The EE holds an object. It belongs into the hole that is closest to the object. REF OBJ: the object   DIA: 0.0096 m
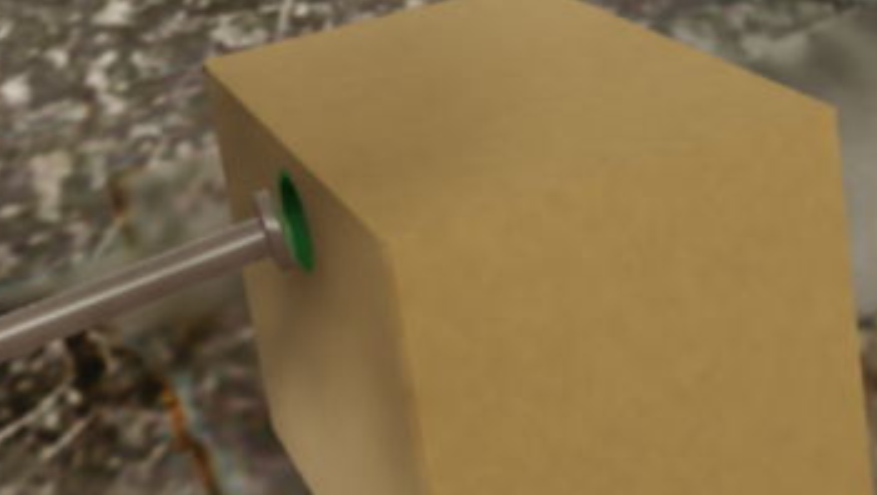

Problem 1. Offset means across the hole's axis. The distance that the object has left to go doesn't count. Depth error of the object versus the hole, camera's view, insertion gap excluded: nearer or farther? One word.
nearer
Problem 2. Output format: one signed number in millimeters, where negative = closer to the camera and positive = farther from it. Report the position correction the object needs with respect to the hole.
2.4
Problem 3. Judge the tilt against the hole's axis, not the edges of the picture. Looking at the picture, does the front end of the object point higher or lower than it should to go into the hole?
higher
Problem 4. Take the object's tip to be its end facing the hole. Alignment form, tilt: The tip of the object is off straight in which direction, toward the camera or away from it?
The tip is off straight by 11.6° toward the camera.
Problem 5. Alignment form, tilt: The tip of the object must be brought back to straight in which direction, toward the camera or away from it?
The tip must be brought back 11.6° away from the camera.
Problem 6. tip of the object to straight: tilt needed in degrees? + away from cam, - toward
+11.6°
